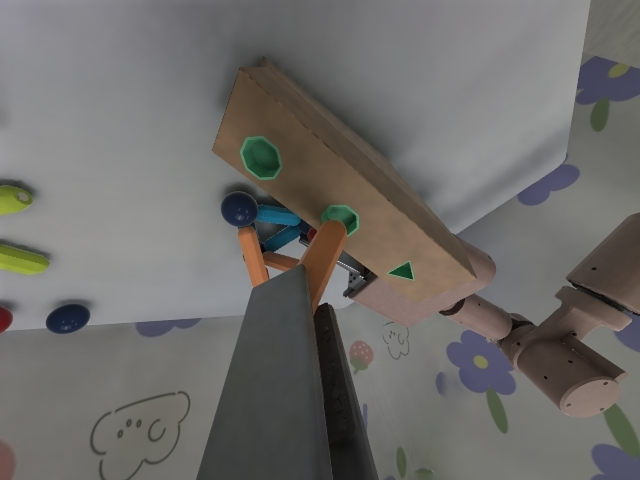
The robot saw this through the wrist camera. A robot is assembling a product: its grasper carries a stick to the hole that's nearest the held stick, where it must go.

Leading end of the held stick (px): (336, 226)
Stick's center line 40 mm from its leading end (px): (312, 272)
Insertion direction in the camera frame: [0.23, -0.62, 0.75]
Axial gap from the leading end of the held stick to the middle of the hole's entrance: 2.7 mm
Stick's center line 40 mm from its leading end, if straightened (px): (323, 271)
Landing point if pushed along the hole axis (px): (337, 223)
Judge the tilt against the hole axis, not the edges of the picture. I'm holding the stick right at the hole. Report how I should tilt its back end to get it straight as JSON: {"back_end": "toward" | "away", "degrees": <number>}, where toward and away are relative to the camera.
{"back_end": "toward", "degrees": 5}
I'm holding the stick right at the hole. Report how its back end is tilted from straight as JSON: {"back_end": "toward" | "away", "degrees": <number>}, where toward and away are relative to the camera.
{"back_end": "away", "degrees": 5}
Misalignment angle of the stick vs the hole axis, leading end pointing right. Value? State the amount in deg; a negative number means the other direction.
+8
